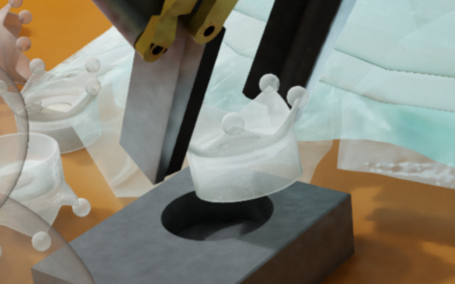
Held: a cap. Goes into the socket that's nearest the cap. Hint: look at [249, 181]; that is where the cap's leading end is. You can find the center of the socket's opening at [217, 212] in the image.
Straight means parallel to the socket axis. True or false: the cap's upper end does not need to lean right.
false

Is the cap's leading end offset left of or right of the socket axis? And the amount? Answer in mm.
right, 12.4 mm

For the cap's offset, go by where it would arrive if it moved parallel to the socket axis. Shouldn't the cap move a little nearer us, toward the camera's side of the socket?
Yes

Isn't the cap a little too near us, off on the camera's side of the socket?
No

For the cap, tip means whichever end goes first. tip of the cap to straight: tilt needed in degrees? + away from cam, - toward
+9°

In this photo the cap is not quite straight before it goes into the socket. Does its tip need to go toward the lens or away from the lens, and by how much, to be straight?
Away from the lens, 9°

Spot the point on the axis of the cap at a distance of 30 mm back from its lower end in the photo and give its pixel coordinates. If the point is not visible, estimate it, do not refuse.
[231, 101]

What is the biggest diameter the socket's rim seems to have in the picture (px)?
113 px

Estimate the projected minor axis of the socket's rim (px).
53 px

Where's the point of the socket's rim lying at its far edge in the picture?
[215, 186]

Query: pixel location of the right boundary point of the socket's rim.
[273, 205]

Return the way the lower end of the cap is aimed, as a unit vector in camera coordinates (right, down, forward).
[0.22, 0.93, 0.28]

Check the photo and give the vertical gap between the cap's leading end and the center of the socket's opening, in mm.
5.7 mm

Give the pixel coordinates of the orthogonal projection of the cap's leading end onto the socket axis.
[215, 197]

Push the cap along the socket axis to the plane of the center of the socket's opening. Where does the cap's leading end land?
[250, 196]

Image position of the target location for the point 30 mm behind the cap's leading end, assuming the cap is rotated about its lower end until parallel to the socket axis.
[241, 103]
